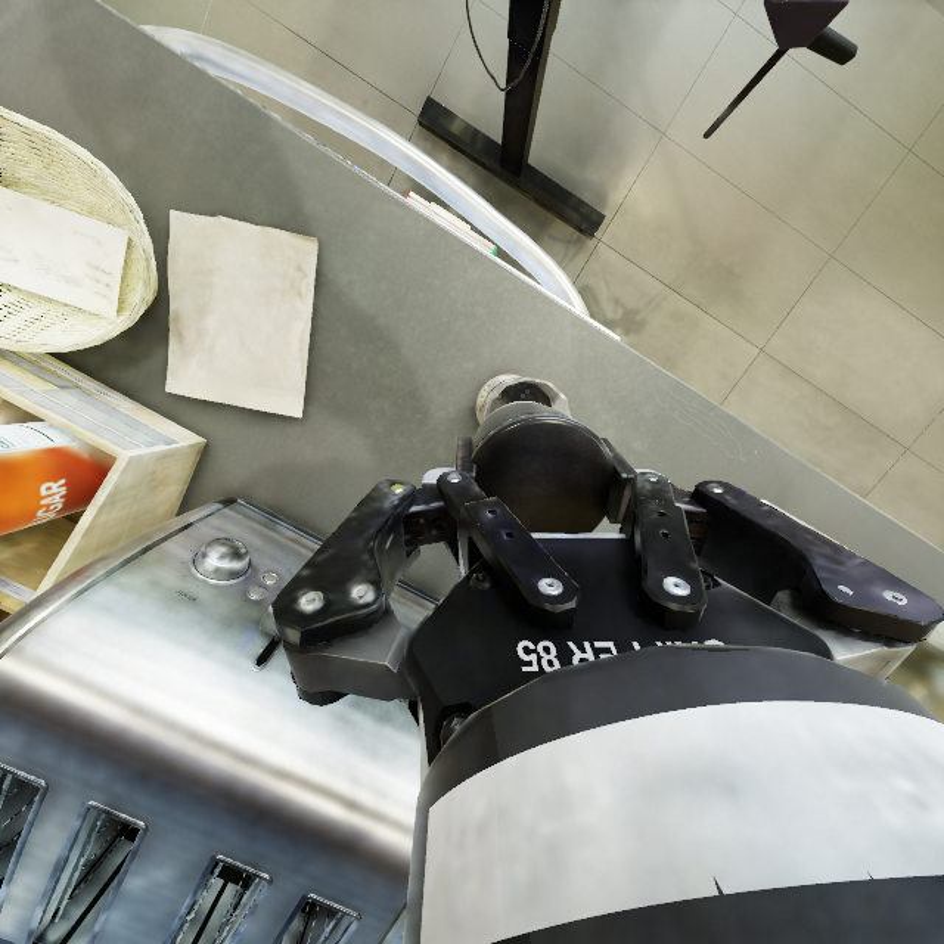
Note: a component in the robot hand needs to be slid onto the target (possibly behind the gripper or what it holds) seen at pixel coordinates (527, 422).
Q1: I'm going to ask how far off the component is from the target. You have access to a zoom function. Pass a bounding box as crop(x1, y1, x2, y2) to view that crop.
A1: crop(390, 340, 630, 580)
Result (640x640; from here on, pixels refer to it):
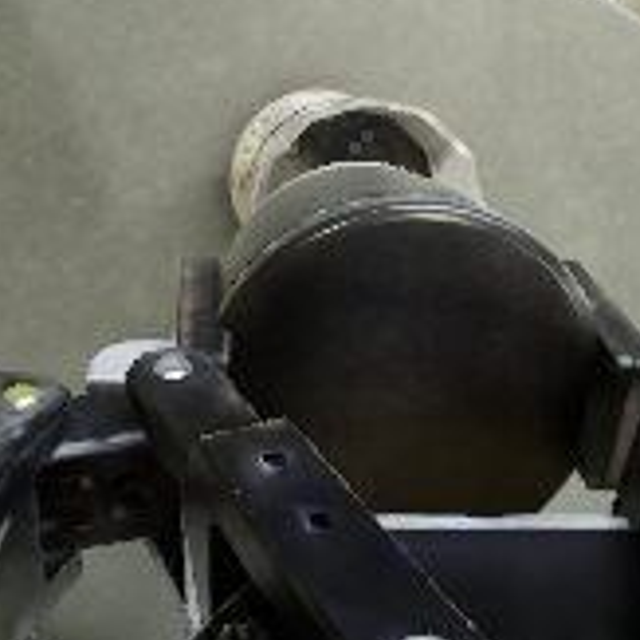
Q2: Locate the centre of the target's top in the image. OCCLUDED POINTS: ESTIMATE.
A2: (368, 218)
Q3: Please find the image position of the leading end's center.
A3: (351, 291)
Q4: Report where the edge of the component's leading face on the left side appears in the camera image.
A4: (221, 292)
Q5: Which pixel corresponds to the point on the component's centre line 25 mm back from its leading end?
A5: (371, 338)
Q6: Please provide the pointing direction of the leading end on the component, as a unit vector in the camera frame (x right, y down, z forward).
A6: [-0.01, -0.38, 0.93]
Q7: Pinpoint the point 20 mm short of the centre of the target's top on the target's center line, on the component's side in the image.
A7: (381, 228)
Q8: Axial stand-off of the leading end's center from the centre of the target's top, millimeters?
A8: Can't tell exactly from nearly end-on: roughly 8 to 30 mm. A look from the side would help.
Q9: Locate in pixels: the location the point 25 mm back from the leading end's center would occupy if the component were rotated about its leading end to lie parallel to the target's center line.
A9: (367, 316)
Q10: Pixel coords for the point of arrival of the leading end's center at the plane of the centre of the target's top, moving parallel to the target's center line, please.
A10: (341, 274)
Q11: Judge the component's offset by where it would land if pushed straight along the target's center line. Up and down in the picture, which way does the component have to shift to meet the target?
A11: Up
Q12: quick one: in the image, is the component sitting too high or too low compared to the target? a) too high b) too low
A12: b
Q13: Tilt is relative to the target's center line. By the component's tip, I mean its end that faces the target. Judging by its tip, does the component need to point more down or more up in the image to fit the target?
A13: down
